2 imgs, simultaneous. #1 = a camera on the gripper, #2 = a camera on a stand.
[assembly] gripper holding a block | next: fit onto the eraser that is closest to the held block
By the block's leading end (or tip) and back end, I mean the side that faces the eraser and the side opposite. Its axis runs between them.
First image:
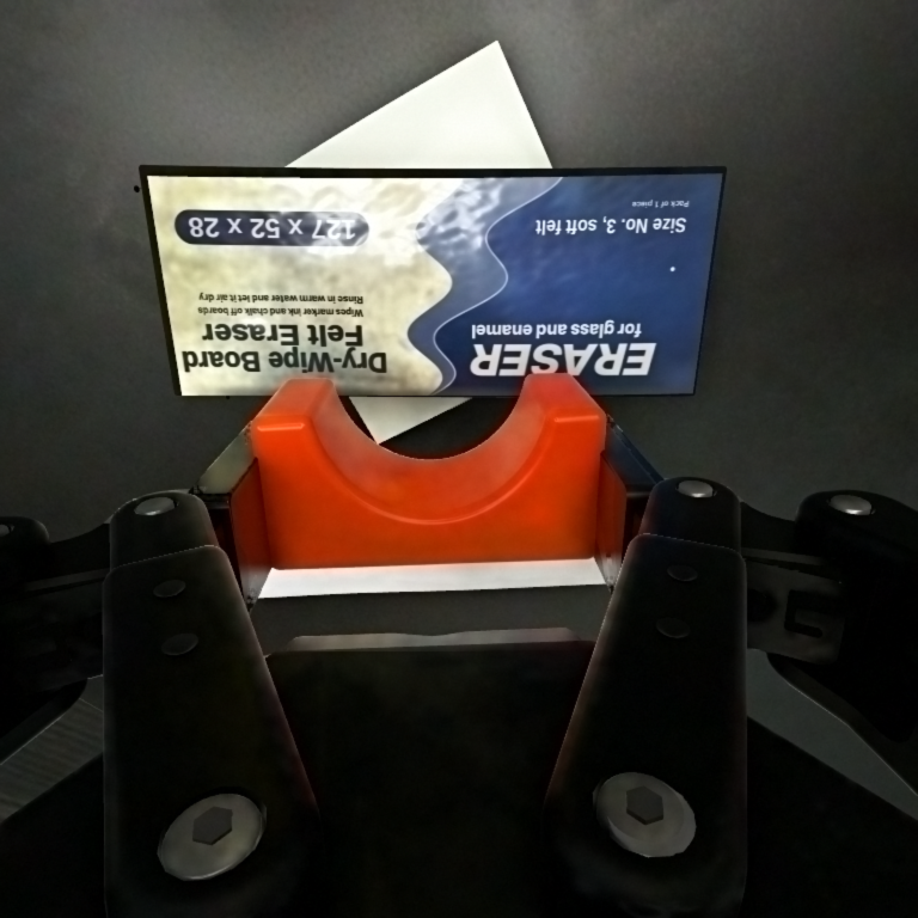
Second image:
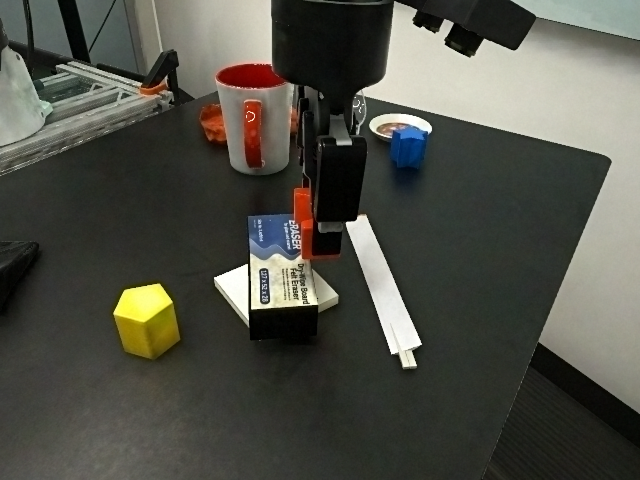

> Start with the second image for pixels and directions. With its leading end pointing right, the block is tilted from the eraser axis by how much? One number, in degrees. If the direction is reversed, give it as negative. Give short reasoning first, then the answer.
Leading end at [315, 237]
10 mm back along its center line: [316, 226]
If it were straight, that would be at [316, 226]
The difference has a component of 0.1 px right
At about 1.26 px/mm, that's 0.1 / 1.26 = 0.1 mm
Its back end leans asin(0.1 / 10) = 1° that way, so its leading end points left
So: -1
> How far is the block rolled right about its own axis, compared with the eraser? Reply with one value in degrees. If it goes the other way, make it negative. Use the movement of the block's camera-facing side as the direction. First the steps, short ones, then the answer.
Across its leading end, its midline runs from [297, 238] to [333, 236]
Matched to the eraser, that would run from [297, 237] to [333, 236]
So it's rolled about 1° right
So: 1
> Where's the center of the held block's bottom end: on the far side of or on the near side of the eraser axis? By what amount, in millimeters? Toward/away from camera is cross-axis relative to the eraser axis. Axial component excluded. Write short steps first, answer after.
Leading end at [315, 237], eraser at [278, 256]
Gap along the axis ≈ 17.9 mm
Pushed straight on, it lands at [315, 254]
Its miss has a component of 1.6 px to the far side
Scale that way ≈ 0.74 px/mm
Offset = 1.6 / 0.74 = 2.2 mm
So: 2.2 mm to the far side
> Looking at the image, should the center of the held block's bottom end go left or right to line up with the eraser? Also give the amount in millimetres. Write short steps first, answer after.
Leading end at [315, 237], eraser at [278, 256]
Gap along the axis ≈ 17.9 mm
Pushed straight on, it lands at [315, 254]
Its miss has a component of 36.4 px right
Scale that way ≈ 1.22 px/mm
Offset = 36.4 / 1.22 = 29.8 mm
So: 29.8 mm left
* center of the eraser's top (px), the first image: [433, 290]
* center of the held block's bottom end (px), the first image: [431, 439]
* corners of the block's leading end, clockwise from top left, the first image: [284, 377], [572, 370], [565, 496], [298, 504]
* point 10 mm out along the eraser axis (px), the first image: [432, 294]
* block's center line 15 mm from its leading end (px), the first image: [431, 465]
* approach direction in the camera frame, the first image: [-0.03, -0.35, 0.94]
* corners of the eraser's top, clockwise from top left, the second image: [246, 215], [302, 212], [319, 308], [248, 313]
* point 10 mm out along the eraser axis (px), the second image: [278, 246]
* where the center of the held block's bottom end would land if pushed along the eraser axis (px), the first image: [432, 416]
